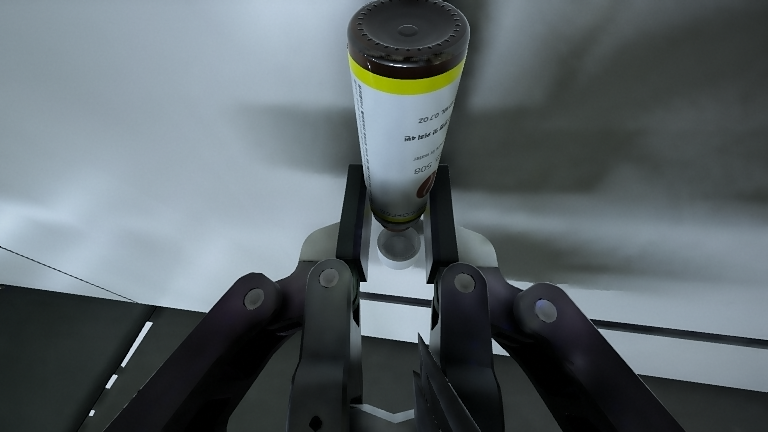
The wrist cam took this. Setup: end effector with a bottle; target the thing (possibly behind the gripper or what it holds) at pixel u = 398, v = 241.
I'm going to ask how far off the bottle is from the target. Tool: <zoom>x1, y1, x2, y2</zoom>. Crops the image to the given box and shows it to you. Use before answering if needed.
<zoom>280, 90, 500, 310</zoom>
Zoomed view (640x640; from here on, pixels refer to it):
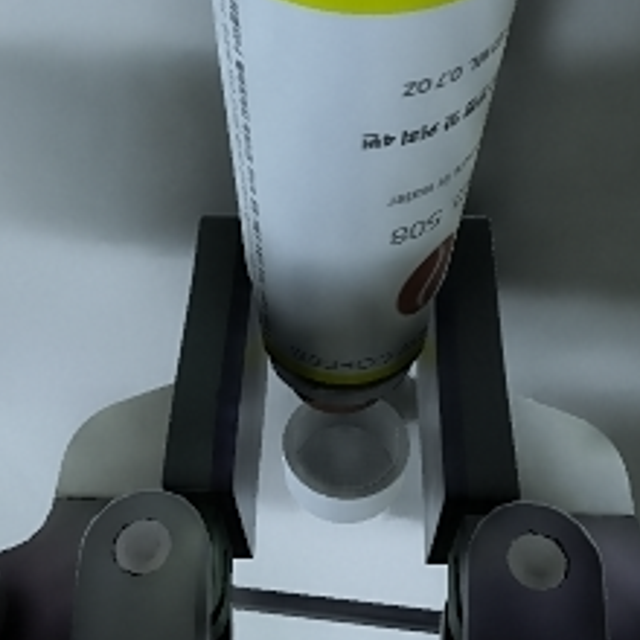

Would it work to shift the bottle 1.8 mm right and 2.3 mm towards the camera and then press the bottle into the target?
Not yet. Tilt the bottle's tail end 7.5° away from the camera, pivoting on its leading end. Then make that move, and push it straight in.
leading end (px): (339, 366)
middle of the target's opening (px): (346, 441)
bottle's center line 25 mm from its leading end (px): (345, 269)
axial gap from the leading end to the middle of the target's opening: 18.2 mm
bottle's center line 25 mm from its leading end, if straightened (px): (346, 249)
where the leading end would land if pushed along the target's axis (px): (336, 429)
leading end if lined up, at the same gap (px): (350, 379)
